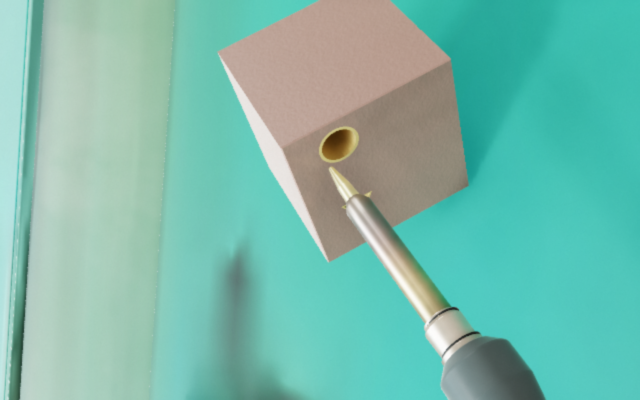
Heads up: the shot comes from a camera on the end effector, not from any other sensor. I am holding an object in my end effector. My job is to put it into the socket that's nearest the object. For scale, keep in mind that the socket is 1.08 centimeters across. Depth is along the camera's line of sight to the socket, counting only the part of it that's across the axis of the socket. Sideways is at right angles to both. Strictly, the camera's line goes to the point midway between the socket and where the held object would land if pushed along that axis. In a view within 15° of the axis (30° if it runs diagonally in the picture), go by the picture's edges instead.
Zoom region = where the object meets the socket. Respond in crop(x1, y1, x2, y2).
crop(270, 90, 410, 230)
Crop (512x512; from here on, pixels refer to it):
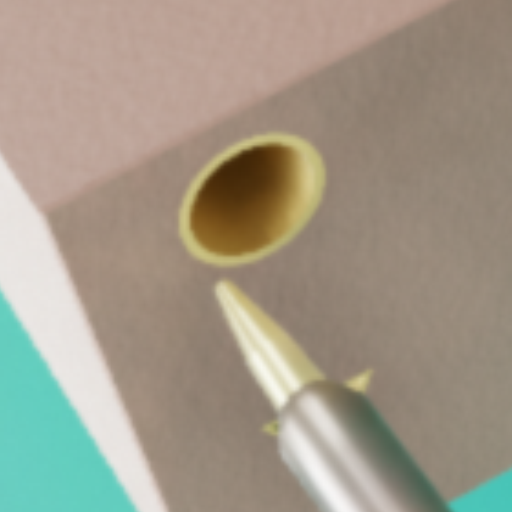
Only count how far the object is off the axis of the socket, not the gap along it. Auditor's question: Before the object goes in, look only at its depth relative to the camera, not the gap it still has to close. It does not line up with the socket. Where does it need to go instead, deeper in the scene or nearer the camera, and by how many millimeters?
Nearer the camera, 1.7 mm
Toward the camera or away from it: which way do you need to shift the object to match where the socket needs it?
Toward
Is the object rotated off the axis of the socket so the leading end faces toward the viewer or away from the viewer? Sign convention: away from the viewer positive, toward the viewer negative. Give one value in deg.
-7.6
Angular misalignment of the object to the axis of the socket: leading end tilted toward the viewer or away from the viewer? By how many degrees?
7.6 deg toward
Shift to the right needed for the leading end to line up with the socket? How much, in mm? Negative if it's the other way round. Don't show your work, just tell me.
+5.9
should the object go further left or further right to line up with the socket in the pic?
further right
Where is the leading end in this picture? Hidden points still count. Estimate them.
[219, 283]
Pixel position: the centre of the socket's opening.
[252, 200]
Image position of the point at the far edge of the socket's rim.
[279, 238]
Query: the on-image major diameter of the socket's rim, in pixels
138
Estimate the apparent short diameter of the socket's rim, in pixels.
94
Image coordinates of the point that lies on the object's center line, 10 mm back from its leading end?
[282, 369]
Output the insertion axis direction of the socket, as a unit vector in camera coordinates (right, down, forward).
[-0.42, -0.63, 0.65]
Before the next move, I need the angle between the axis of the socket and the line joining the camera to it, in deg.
46.7
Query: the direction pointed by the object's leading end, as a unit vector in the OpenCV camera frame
[-0.48, -0.69, 0.55]
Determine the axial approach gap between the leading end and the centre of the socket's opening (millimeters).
3.4
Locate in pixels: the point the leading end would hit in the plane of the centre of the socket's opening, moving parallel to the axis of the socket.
[200, 257]
